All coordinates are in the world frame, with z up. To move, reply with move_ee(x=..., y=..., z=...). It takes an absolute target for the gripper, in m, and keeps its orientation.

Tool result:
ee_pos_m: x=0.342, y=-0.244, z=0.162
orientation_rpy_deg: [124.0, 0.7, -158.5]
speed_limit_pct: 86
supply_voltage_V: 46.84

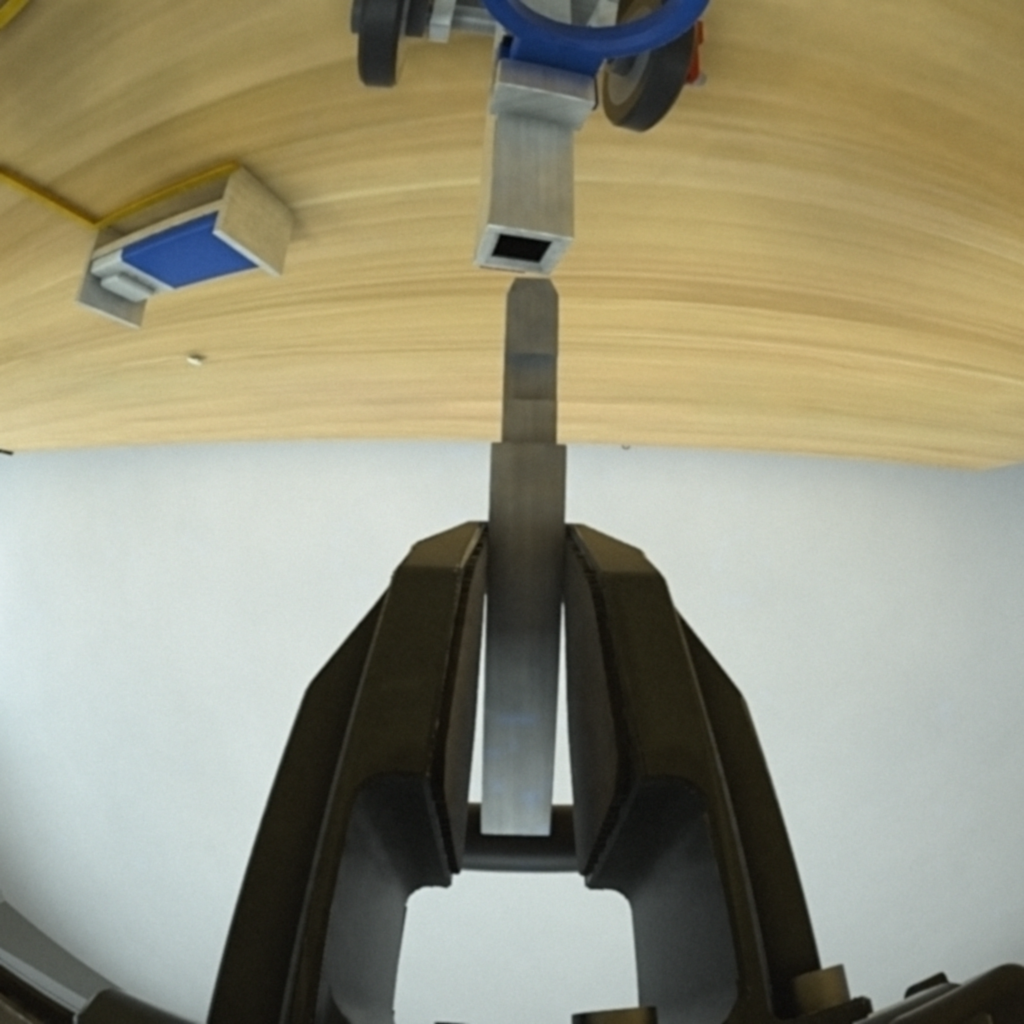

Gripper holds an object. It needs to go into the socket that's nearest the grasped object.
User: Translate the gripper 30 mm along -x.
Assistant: move_ee(x=0.312, y=-0.244, z=0.162)
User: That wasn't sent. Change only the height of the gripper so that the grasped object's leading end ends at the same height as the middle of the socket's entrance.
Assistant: move_ee(x=0.342, y=-0.244, z=0.157)
